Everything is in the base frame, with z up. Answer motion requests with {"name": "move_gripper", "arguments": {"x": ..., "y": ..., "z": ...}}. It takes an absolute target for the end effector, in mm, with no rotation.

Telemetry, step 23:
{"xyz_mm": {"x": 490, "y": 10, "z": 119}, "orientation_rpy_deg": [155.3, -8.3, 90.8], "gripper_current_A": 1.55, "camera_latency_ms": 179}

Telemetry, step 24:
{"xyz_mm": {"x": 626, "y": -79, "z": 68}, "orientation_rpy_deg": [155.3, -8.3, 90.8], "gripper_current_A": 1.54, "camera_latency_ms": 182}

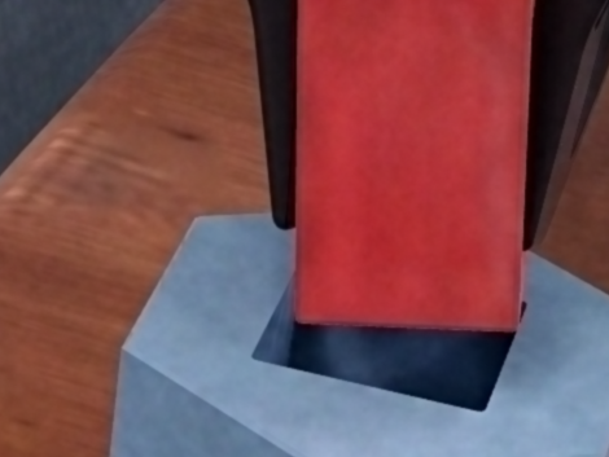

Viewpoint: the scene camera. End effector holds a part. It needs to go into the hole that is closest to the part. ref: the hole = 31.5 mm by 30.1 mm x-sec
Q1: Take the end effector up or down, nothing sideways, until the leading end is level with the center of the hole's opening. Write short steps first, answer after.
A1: Now at {"x": 626, "y": -79, "z": 68}
Move by {"x": 0, "y": 0, "z": -7}
x: 626 + 0 = 626
y: -79 + 0 = -79
z: 68 - 7 = 61
Answer: {"name": "move_gripper", "arguments": {"x": 626, "y": -79, "z": 61}}
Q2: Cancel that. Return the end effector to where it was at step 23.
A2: {"name": "move_gripper", "arguments": {"x": 490, "y": 10, "z": 119}}
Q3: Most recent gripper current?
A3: 1.54 A
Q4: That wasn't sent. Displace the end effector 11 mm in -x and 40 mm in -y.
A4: {"name": "move_gripper", "arguments": {"x": 615, "y": -119, "z": 68}}
